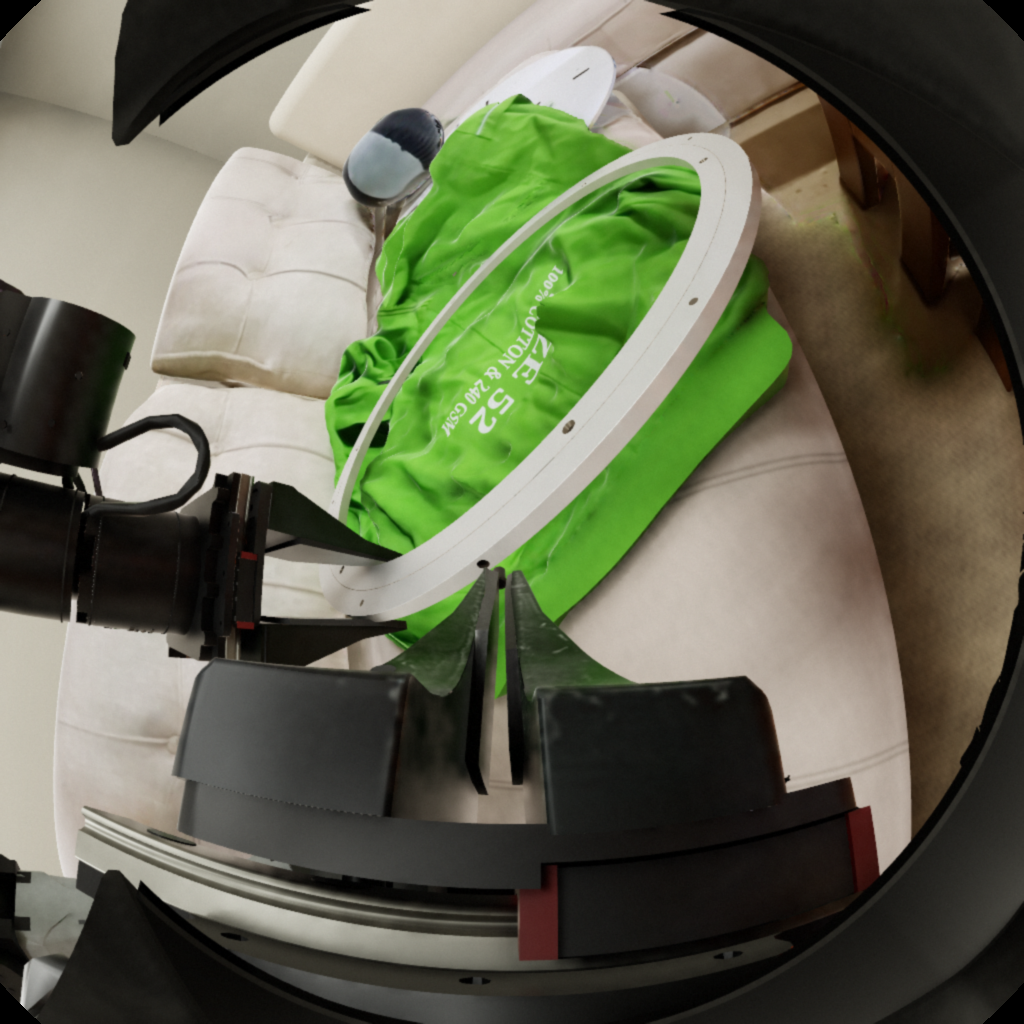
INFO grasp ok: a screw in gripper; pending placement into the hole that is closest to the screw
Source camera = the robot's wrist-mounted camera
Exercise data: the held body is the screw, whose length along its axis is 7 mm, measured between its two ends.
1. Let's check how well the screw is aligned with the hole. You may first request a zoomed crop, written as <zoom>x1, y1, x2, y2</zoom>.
<zoom>440, 510, 540, 610</zoom>
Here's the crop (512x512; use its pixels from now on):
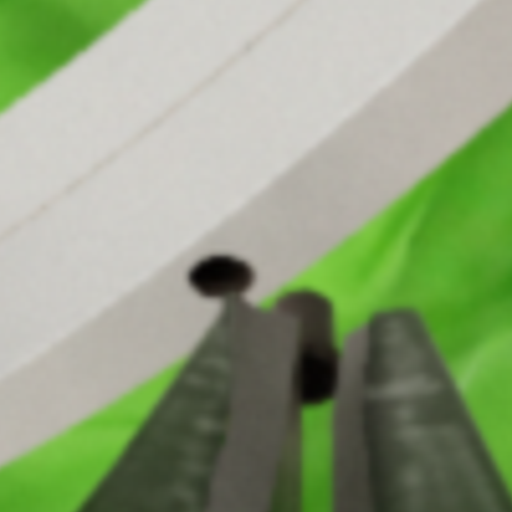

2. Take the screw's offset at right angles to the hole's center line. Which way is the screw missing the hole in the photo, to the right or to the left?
It's missing it to the right.

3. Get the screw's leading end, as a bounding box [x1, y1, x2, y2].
[270, 288, 334, 339]

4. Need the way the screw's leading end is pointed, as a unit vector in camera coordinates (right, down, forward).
[-0.05, -0.49, 0.87]

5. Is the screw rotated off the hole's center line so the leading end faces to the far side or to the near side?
Far side

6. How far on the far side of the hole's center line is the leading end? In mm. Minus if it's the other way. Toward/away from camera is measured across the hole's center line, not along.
-2.6

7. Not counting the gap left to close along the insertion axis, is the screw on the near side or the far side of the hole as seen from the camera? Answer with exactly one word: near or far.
near

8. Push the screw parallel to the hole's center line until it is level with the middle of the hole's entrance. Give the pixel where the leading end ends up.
x=300, y=250

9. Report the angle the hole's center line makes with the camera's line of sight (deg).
50 degrees

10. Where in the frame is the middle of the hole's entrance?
x=221, y=277

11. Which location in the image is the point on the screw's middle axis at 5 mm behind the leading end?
x=304, y=361
